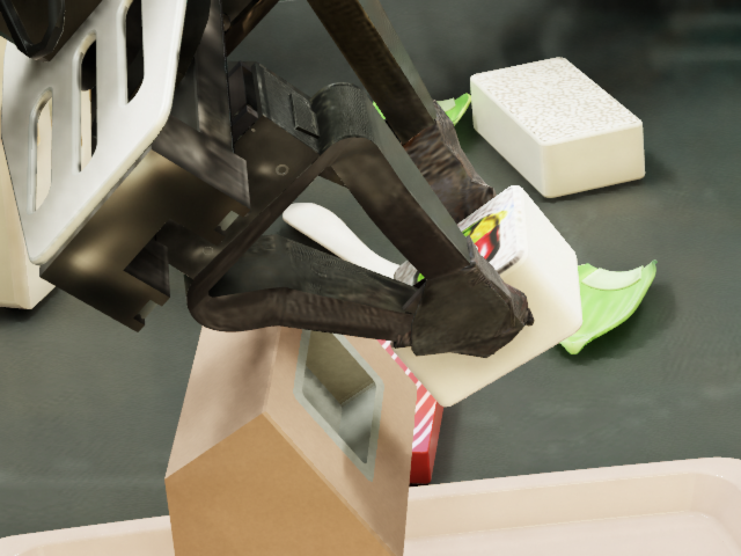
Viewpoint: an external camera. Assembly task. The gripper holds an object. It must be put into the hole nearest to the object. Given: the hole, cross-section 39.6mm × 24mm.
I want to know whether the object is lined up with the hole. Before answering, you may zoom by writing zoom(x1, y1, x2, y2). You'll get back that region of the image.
zoom(220, 100, 670, 550)
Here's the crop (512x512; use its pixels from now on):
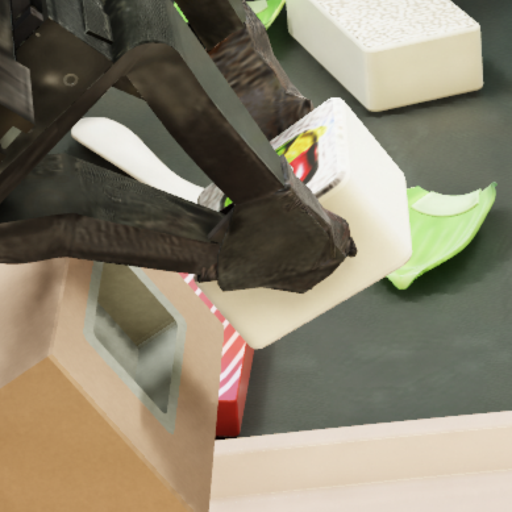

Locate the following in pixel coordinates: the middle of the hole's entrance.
(136, 327)

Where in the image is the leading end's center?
(223, 274)

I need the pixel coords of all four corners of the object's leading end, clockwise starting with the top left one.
(194, 194), (255, 266), (253, 356), (189, 282)

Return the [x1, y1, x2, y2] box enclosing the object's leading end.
[189, 194, 255, 356]

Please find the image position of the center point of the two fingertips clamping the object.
(324, 198)

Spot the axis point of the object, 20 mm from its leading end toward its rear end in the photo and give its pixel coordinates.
(303, 222)

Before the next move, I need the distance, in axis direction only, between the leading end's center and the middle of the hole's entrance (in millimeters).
23

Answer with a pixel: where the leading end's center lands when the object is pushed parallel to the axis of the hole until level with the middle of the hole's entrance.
(133, 334)

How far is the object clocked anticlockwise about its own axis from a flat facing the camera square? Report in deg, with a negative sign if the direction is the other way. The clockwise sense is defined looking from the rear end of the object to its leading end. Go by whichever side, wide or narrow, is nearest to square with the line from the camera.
+24

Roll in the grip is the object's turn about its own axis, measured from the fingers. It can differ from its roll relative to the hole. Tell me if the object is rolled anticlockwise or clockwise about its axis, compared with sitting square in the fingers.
Clockwise

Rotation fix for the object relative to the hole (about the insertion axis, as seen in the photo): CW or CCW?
CW

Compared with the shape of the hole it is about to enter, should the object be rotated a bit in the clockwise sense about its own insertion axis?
Yes

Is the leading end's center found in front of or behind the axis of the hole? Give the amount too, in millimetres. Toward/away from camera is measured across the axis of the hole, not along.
4 mm in front

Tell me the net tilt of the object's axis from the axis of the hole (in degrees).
1

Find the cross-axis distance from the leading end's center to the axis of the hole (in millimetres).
4
